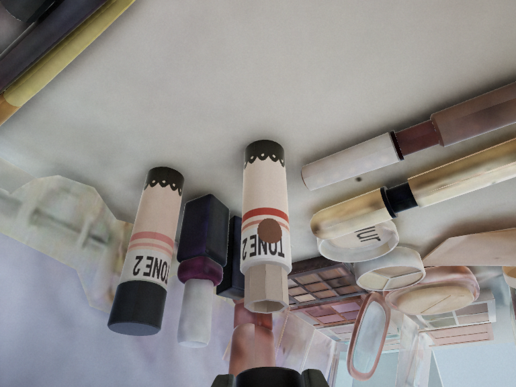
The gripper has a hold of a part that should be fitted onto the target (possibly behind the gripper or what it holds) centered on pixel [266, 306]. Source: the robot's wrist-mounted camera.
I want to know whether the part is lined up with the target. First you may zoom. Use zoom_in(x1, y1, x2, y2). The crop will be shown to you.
zoom_in(200, 237, 350, 387)
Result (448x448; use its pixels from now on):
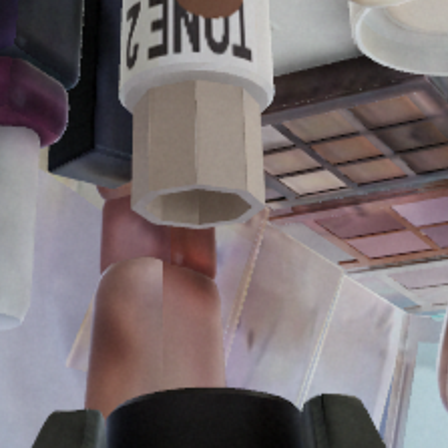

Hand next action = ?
Tilt the part's back end 6 degrees to the far side, pivoting on its leading end. Shift the part 3.1 mm to the far side. Then push it straight on.

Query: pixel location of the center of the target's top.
[198, 207]

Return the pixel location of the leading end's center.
[205, 414]

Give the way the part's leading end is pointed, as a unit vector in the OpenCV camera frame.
[-0.01, -0.73, 0.68]

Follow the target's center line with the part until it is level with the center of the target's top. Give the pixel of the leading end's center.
[201, 198]
